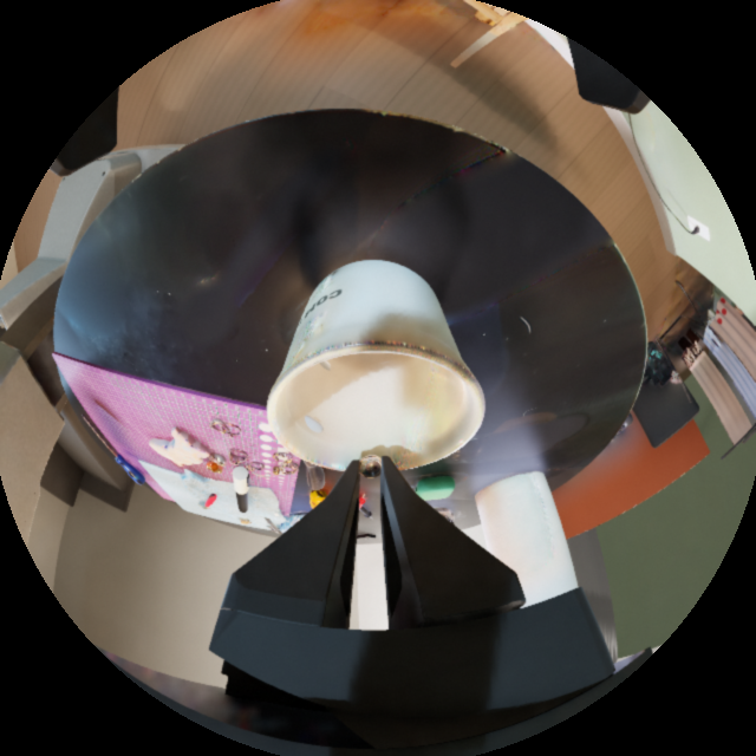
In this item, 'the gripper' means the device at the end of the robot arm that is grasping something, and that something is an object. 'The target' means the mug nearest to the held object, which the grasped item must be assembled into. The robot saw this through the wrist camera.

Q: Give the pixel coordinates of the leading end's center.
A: [371, 465]
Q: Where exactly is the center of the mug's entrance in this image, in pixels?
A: [374, 430]
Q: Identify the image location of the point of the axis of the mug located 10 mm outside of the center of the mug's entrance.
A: [375, 455]
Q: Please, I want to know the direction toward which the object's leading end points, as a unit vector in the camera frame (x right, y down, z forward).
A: [-0.05, -0.40, 0.91]
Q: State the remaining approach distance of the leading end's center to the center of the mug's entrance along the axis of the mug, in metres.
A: 0.003 m
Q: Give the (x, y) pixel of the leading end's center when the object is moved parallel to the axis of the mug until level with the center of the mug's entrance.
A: [370, 459]
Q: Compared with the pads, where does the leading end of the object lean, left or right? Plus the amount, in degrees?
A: Can't tell exactly from this view: somewhere between 33.0 degrees left and 20.0 degrees right. A closer look or another angle would help.
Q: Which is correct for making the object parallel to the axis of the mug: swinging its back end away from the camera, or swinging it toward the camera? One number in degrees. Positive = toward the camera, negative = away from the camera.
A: -22.9
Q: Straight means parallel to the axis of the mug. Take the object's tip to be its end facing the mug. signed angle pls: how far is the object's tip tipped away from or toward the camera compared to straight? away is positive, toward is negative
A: +22.9°
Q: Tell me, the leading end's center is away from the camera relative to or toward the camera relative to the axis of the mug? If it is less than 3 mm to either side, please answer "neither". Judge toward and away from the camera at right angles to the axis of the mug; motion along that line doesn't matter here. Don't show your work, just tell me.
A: Away
